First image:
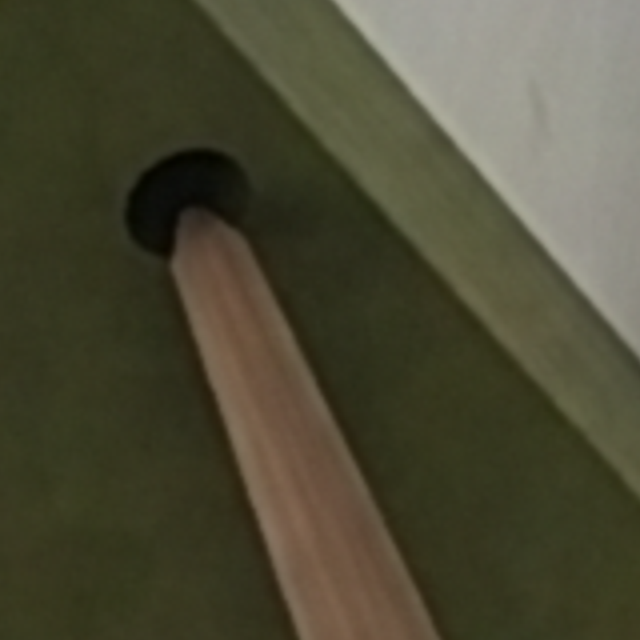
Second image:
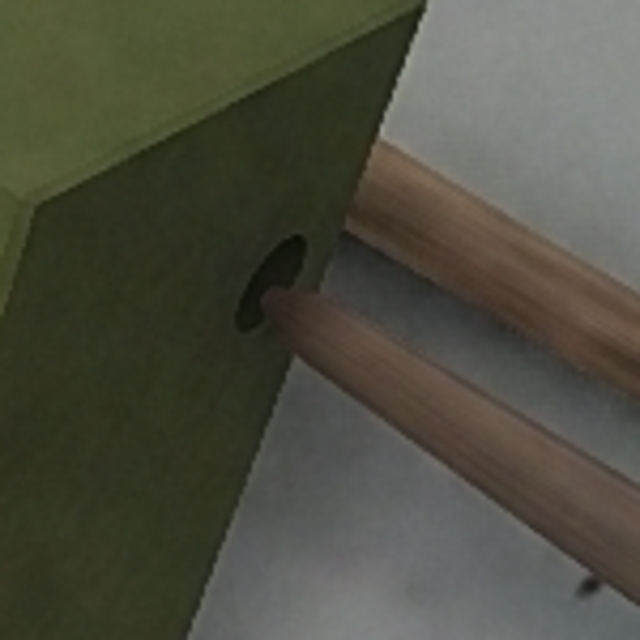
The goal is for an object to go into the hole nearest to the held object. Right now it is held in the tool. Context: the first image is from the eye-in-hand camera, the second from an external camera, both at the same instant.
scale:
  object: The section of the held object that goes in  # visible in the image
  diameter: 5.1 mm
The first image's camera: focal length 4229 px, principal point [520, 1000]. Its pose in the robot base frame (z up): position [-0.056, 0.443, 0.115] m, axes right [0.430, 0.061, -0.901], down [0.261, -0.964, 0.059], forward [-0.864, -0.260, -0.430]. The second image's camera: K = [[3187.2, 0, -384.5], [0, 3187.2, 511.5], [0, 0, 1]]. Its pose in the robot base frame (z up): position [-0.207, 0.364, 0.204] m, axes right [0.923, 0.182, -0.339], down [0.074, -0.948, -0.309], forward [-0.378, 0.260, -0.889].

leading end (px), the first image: [193, 217]
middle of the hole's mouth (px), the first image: [188, 204]
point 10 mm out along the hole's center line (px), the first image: [253, 335]
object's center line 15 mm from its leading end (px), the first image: [280, 427]
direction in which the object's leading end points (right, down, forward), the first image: [-0.30, -0.73, 0.61]
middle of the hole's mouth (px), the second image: [270, 283]
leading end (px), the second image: [267, 296]
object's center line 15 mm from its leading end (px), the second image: [491, 445]
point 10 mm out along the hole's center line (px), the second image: [423, 379]
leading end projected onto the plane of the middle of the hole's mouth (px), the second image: [265, 294]
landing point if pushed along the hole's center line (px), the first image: [192, 215]
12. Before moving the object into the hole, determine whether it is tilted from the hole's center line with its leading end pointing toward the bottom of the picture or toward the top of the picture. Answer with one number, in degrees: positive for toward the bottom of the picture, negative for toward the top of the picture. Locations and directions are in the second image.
-1.5
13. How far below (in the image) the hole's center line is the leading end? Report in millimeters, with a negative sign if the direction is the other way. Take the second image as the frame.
+1
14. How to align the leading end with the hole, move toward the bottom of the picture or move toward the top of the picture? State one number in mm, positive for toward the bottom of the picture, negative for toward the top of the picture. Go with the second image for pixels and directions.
-1
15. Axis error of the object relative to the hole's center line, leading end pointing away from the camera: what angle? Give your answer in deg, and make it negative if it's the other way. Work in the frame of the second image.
+2.3
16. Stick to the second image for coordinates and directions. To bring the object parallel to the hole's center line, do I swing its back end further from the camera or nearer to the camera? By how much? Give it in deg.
further, 2.3°
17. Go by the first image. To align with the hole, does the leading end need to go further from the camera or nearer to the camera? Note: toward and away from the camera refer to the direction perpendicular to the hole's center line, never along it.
nearer
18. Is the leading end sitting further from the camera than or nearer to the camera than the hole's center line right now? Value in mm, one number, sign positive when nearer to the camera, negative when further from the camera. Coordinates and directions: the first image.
-1
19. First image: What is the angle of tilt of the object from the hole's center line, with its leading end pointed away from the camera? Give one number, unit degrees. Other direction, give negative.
-0.5
